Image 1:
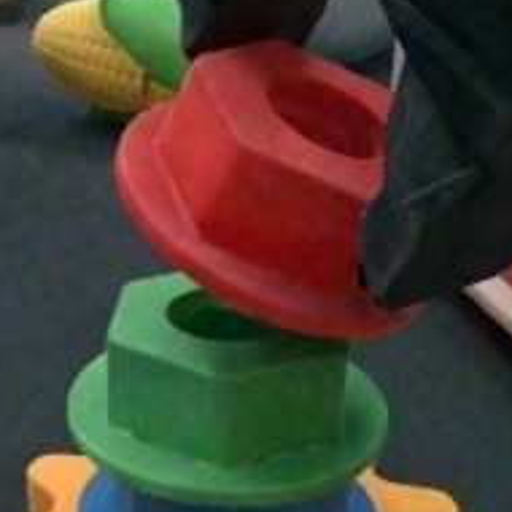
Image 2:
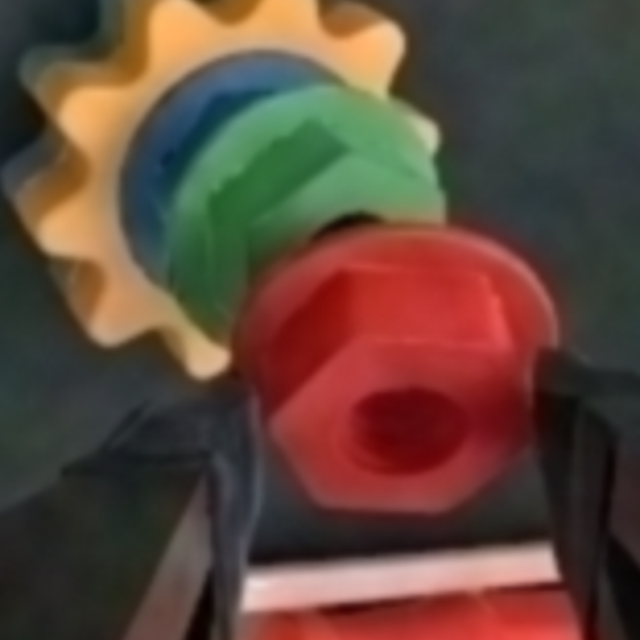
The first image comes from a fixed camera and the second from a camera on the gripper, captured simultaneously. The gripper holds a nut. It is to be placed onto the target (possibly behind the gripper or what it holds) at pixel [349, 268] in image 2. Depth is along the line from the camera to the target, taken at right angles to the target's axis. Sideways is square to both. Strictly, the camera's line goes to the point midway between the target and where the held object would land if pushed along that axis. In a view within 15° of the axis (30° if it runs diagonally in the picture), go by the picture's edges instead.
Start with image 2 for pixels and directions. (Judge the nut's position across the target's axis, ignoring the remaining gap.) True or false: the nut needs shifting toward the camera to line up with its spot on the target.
True
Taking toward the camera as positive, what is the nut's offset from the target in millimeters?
-4 mm
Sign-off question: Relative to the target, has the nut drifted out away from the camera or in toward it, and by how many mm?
Out away from the camera, 4 mm
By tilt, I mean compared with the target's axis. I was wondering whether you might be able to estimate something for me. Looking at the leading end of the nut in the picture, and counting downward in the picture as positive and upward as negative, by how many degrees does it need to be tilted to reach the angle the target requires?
+26°
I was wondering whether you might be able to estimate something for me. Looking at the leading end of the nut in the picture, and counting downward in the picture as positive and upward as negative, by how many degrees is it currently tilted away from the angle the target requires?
-26°
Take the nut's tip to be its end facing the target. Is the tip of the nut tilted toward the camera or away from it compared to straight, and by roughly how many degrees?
Away from the camera, 5°
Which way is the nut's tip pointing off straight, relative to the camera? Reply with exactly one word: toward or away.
away
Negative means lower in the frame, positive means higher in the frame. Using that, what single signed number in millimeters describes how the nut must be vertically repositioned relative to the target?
+3 mm
